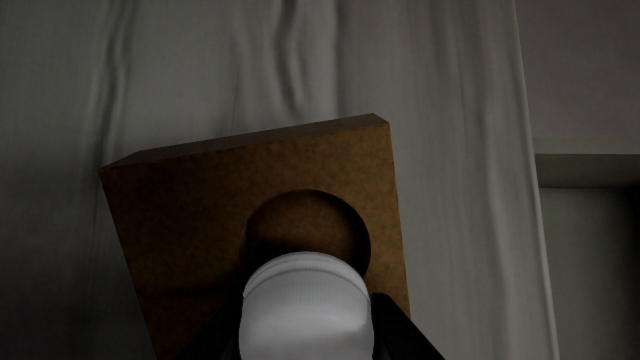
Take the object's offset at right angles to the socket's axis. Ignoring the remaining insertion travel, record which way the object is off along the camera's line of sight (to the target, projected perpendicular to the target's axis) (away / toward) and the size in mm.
Away, 10.1 mm

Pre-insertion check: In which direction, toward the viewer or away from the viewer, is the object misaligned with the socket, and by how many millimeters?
Away from the viewer, 10.1 mm

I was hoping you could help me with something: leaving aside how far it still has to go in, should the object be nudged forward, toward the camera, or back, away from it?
forward

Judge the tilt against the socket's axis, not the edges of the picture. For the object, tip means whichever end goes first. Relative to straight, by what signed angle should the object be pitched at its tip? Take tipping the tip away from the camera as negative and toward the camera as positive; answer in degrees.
-9°

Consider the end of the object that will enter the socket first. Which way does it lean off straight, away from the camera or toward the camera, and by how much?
Toward the camera, 9°

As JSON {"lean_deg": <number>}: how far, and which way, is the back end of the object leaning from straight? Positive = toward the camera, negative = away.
{"lean_deg": -9}
